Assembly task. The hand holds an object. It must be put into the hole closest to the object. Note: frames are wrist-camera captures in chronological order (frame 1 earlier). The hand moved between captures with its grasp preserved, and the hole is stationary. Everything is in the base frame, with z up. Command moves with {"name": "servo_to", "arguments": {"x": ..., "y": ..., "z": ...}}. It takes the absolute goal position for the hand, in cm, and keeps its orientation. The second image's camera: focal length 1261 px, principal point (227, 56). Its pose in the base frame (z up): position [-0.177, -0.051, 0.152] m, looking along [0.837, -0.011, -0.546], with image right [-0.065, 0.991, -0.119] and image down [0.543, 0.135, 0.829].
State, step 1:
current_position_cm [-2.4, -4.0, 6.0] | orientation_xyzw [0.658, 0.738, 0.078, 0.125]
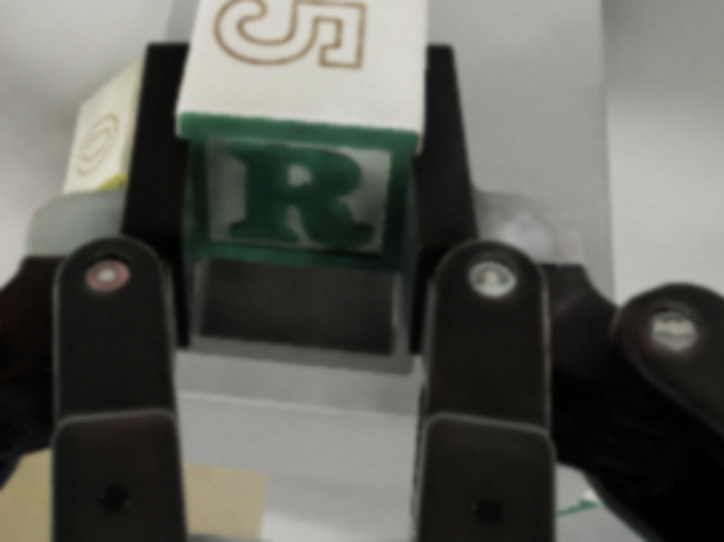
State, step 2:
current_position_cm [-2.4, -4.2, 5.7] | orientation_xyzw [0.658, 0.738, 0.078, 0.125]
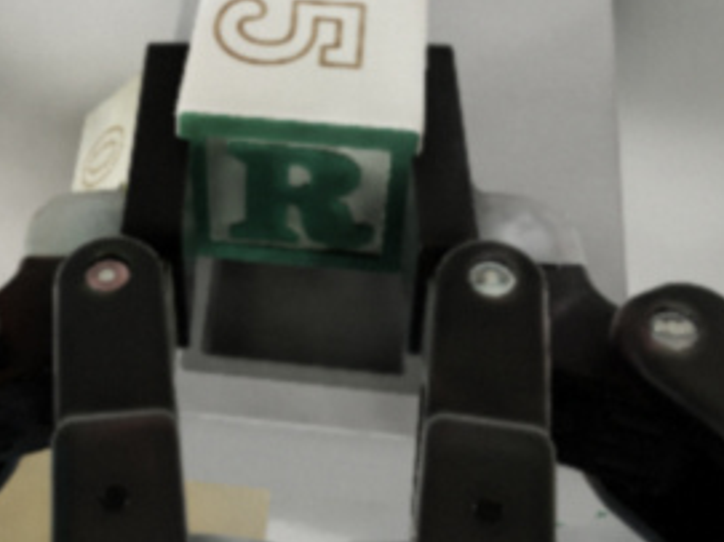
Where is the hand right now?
[-2.4, -4.2, 5.7]

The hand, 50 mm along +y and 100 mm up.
{"name": "servo_to", "arguments": {"x": -2.4, "y": 0.8, "z": 15.7}}
